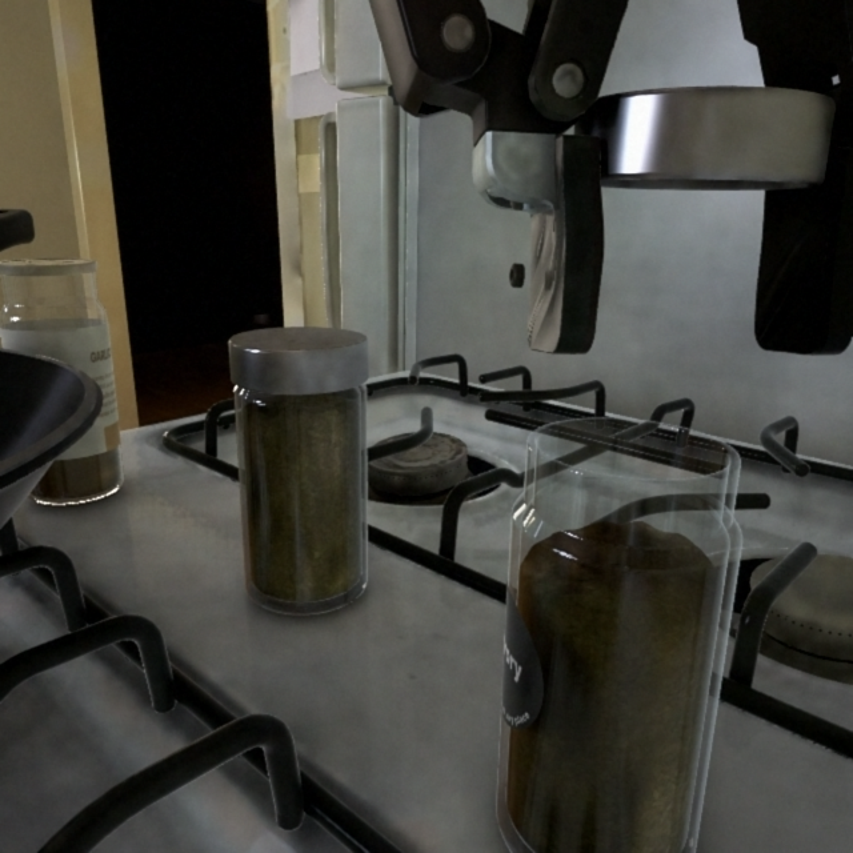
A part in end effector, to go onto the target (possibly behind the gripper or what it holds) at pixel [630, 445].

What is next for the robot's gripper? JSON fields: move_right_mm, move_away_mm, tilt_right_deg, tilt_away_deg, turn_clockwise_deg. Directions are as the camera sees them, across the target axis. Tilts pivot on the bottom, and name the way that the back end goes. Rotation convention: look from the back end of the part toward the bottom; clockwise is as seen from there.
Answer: {"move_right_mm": -5.8, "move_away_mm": -16.6, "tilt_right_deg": 0, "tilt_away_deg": -1, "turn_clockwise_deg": 0}
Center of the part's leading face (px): [690, 185]
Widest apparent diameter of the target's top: 215 px
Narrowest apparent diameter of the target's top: 61 px
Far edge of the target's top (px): [635, 418]
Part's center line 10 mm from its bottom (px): [696, 128]
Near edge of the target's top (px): [624, 480]
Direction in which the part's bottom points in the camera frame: [-0.02, 0.96, 0.27]
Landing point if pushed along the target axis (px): [663, 424]
